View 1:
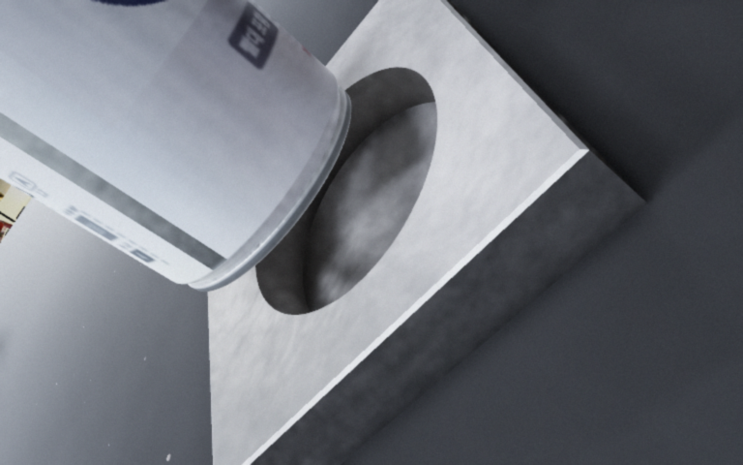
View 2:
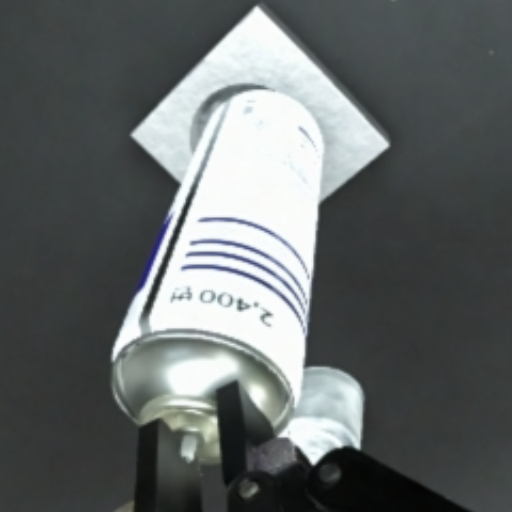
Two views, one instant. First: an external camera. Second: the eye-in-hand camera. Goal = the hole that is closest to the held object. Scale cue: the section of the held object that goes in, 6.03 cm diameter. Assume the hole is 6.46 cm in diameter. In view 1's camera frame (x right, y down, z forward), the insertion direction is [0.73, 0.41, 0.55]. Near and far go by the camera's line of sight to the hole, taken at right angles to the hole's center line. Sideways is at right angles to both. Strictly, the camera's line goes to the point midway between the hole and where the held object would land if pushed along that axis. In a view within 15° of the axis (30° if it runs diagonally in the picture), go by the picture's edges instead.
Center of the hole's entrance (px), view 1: (335, 185)
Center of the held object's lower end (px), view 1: (267, 186)
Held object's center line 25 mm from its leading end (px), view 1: (178, 120)
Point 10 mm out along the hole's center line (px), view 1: (301, 165)
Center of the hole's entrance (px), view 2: (247, 141)
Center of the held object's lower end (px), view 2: (264, 141)
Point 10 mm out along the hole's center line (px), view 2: (244, 148)
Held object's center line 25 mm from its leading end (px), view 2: (258, 165)
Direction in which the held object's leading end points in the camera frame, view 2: [0.13, -0.59, 0.80]
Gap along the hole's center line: 11 mm
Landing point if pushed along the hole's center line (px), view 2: (267, 134)
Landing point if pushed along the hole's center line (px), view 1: (304, 207)

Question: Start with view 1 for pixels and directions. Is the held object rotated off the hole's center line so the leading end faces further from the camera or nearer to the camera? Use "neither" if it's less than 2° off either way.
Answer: Nearer

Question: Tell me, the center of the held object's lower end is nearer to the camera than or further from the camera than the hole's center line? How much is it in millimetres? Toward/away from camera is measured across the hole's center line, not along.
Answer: Further, 8 mm

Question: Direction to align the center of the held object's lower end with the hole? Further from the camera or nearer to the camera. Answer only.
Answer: Nearer

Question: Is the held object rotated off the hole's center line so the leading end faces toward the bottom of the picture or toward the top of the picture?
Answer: Down
